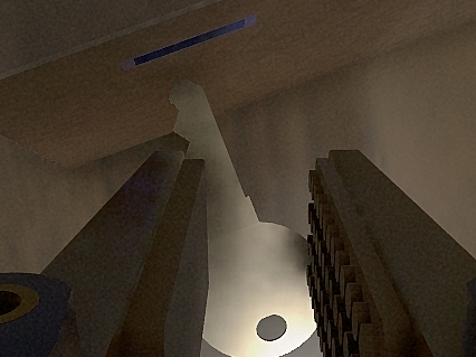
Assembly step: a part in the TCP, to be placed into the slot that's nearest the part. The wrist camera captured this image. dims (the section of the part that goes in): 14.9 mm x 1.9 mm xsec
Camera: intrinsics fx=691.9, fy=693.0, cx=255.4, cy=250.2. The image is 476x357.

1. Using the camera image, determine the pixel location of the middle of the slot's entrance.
(189, 42)
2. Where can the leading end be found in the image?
(178, 76)
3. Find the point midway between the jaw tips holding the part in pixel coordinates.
(256, 228)
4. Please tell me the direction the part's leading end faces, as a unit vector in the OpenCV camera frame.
[-0.34, -0.94, -0.02]
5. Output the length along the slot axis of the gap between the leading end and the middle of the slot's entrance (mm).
1.3 mm
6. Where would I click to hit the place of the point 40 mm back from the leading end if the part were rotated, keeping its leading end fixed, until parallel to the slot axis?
(268, 321)
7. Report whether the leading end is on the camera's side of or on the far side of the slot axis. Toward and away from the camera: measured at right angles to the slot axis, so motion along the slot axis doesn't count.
far side
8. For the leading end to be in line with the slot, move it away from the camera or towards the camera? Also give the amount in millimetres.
towards, 9.6 mm
